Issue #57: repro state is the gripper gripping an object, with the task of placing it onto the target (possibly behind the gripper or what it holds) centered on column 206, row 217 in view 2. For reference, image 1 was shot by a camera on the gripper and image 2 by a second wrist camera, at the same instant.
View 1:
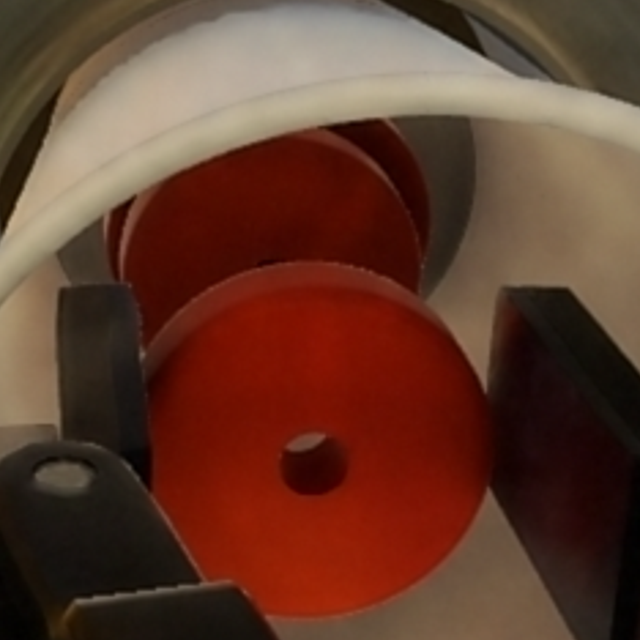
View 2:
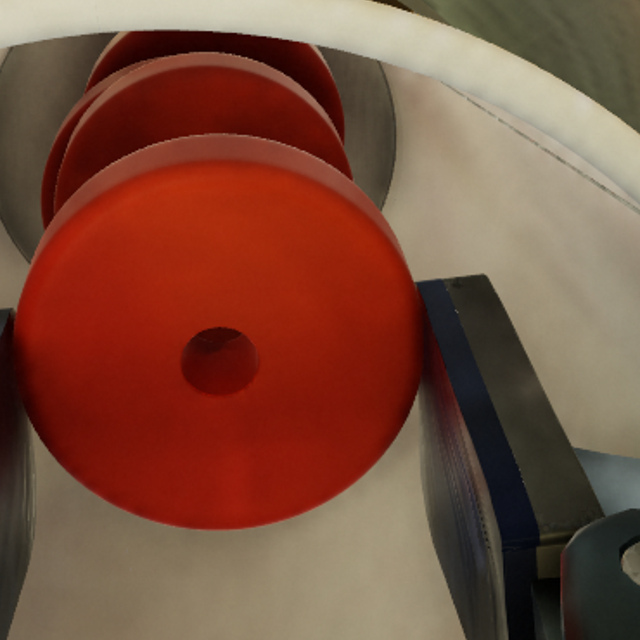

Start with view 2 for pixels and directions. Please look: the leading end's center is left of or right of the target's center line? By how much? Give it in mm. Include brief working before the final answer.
Leading end at x=219, y=309, target at x=206, y=217
Gap along the axis ≈ 29.9 mm
Pushed straight on, it lands at x=215, y=195
Its miss has a component of 9.4 px right
Scale that way ≈ 8.26 px/mm
Offset = 9.4 / 8.26 = 1.1 mm
Final answer: 1.1 mm right
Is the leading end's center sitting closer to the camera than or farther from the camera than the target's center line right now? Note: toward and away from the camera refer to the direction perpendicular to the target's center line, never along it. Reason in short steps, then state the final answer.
View 2: leading end at x=219, y=309, target at x=206, y=217
View 1: leading end at x=298, y=420, target at x=273, y=284
Let g be the gap along the axis, d the offset away from view 2's camera, and s the offset to the right in view 2
s ≈ 1.1 mm
In view 2 it looks 8.9 mm out along the axis: 0.38 g + 0.92 d - 0.01 s = 8.9
In view 1 it looks 14.3 mm out along the axis: 0.41 g - 0.84 d - 0.34 s = 14.3
Solving: g = 30.1 mm, d = -2.8 mm
Final answer: closer
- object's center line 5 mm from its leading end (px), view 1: x=305, y=442
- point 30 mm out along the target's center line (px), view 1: x=311, y=397
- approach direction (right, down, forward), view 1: [-0.01, -0.30, 0.95]
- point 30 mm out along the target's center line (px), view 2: x=208, y=335
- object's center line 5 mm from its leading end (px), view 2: x=219, y=335
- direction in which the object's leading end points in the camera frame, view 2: [-0.03, -0.28, 0.96]
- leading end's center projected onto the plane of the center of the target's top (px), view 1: x=262, y=304
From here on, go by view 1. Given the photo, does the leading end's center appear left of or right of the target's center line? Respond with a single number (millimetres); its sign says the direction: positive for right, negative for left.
-2.1
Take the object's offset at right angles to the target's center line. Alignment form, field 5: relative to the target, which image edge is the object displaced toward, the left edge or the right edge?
Left edge
